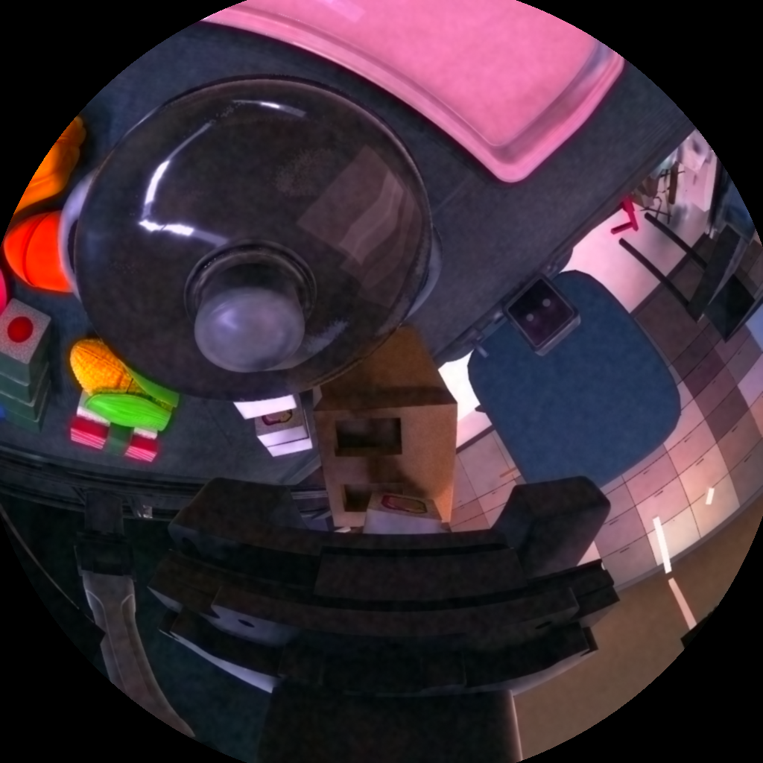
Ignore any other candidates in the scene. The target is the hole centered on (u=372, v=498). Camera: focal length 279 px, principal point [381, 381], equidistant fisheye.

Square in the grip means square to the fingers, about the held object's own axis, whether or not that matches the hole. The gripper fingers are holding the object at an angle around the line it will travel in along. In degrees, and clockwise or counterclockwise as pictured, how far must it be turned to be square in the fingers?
10.3 degrees, counterclockwise

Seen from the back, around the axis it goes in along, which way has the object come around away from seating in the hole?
Clockwise

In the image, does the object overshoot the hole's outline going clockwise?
Yes.

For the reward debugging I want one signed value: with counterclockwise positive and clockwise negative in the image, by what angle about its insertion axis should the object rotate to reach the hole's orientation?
12.9°

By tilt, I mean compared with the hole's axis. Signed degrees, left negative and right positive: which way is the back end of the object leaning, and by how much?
-1.9°

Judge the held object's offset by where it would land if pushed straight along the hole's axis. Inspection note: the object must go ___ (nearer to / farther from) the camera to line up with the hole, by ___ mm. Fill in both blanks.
Nearer to, 3 mm

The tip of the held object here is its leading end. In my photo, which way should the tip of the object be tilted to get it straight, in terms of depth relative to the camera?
Toward the camera

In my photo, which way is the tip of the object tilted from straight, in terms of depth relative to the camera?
Away from the camera

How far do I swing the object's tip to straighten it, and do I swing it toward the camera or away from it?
22.9°, toward the camera

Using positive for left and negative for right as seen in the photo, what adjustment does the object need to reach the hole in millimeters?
+17 mm

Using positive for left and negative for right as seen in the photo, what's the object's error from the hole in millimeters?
-17 mm
